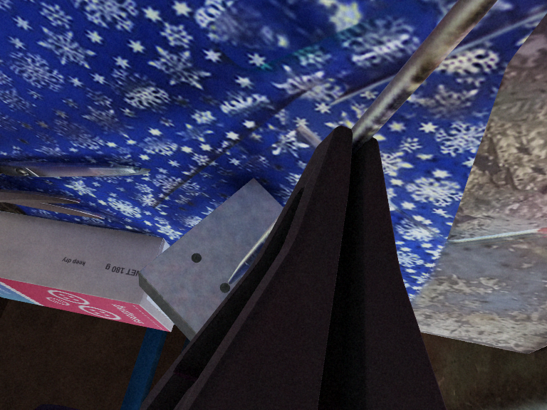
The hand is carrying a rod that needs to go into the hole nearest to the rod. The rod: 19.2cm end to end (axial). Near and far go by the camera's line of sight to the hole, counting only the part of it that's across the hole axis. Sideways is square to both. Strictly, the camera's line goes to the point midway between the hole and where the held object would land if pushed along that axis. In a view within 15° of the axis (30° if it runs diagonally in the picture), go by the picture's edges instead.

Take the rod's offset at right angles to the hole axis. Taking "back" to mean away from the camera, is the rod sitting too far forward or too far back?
too far forward
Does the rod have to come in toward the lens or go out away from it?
out
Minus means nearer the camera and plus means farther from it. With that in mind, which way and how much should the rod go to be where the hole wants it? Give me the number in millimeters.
+2.7 mm
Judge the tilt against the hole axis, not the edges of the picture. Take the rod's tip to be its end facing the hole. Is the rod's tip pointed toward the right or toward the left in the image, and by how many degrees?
Toward the left, 3°
